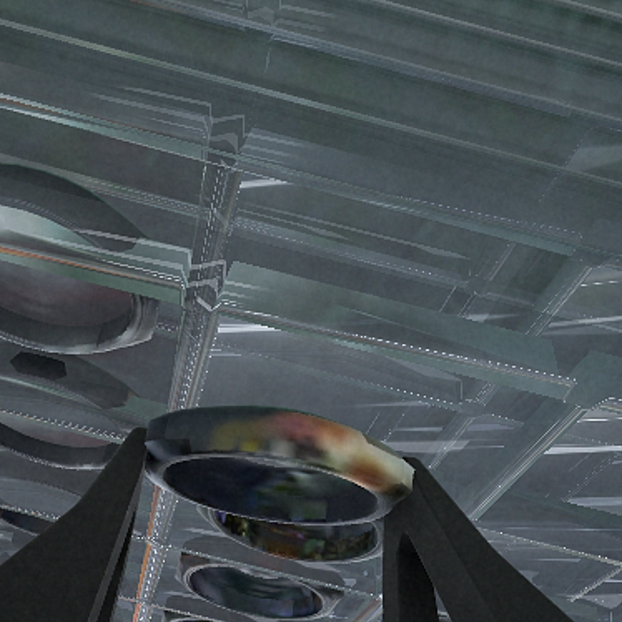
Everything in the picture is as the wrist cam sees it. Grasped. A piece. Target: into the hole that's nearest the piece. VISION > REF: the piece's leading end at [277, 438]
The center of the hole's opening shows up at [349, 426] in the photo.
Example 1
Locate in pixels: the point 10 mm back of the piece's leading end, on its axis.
[270, 487]

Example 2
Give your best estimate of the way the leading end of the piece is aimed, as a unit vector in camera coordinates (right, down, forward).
[0.14, -0.89, 0.44]

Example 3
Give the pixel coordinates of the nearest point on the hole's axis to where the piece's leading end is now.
[345, 456]

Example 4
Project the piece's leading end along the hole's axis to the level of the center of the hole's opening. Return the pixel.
[283, 408]

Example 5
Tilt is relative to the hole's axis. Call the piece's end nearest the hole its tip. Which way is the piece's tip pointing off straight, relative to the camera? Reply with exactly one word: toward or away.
toward

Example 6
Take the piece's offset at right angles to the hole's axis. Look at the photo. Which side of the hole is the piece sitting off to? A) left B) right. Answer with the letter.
A

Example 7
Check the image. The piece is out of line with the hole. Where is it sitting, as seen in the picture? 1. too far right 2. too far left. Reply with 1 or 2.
2

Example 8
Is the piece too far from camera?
No

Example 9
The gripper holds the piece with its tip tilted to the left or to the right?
The tip is tilted to the left.

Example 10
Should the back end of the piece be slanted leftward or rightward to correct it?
It should be slanted leftward.
